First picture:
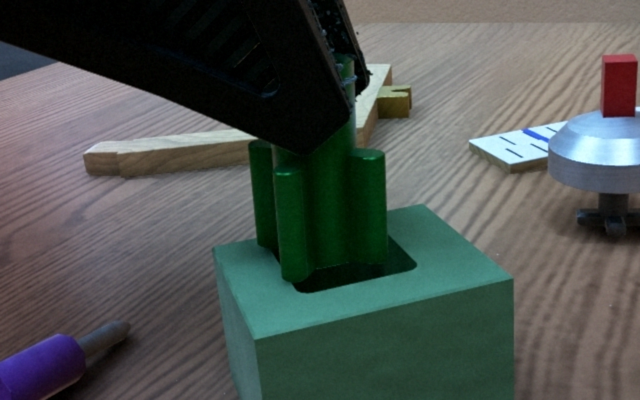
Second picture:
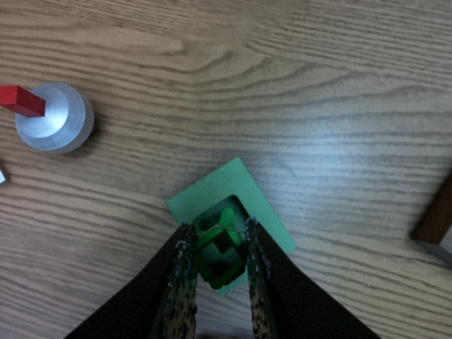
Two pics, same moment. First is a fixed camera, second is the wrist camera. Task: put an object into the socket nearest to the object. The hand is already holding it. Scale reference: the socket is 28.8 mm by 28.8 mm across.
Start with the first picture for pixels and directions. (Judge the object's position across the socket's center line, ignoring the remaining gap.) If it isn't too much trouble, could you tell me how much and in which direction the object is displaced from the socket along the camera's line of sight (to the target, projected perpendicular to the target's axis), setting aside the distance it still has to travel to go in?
2.9 mm away from the camera
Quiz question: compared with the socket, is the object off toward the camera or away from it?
Away from it
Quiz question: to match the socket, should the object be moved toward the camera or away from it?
Toward it
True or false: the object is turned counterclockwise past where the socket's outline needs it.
True
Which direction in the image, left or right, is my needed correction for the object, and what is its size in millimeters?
Right, 4.7 mm
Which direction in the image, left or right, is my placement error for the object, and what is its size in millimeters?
Left, 4.7 mm
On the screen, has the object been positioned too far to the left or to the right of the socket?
It has been positioned too far to the left.
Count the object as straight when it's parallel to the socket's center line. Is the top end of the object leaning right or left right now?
Right
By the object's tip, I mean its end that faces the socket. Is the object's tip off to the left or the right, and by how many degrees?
The left, 2°
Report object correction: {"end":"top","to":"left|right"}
{"end":"top","to":"left"}
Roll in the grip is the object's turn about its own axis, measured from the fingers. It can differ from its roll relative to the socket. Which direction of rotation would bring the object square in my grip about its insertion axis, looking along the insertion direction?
Clockwise
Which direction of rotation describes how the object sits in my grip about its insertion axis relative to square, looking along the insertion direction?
Counterclockwise
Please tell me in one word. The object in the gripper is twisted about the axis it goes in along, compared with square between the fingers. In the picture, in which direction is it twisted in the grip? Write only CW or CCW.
CCW
